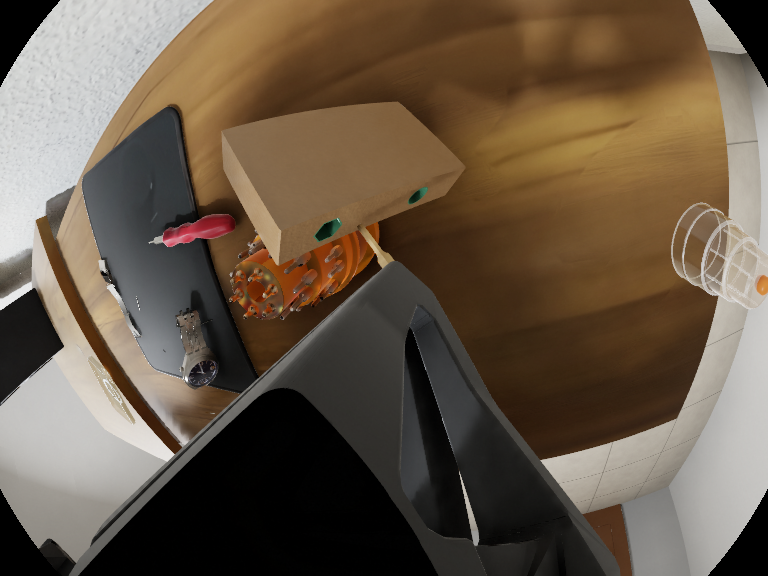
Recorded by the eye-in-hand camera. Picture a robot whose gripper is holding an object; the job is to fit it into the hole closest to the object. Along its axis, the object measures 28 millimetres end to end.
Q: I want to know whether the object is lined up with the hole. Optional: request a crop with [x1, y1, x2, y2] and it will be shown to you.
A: [290, 180, 400, 290]
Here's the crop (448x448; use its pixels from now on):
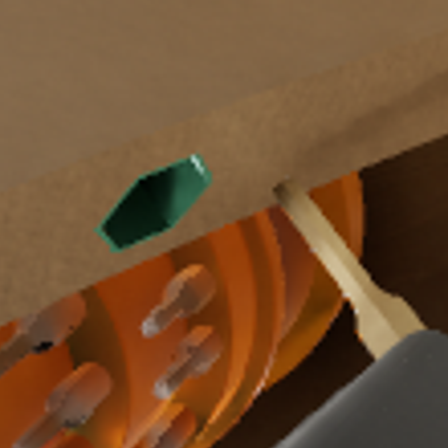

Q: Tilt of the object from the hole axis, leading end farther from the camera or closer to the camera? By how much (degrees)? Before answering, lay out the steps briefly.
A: If it were straight, the object would be seen about 68° from end-on
It's seen about 77° from end-on
Its back end leans 77 - 68 = 9° farther from the camera, so its leading end points closer to the camera
=> Closer, 9°

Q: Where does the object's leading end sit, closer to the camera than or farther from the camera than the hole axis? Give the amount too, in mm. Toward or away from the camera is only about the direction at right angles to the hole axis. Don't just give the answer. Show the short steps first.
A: Leading end at (279, 180), hole at (155, 204)
Gap along the axis ≈ 0.5 mm
Pushed straight in, it lands at (274, 174)
Its miss has a component of 46.8 px farther from the camera
Scale that way ≈ 6.51 px/mm
Offset = 46.8 / 6.51 = 7.2 mm
=> Farther, 7.2 mm
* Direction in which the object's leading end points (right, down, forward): [-0.59, -0.81, 0.00]
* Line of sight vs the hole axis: 65°
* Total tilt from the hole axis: 9°
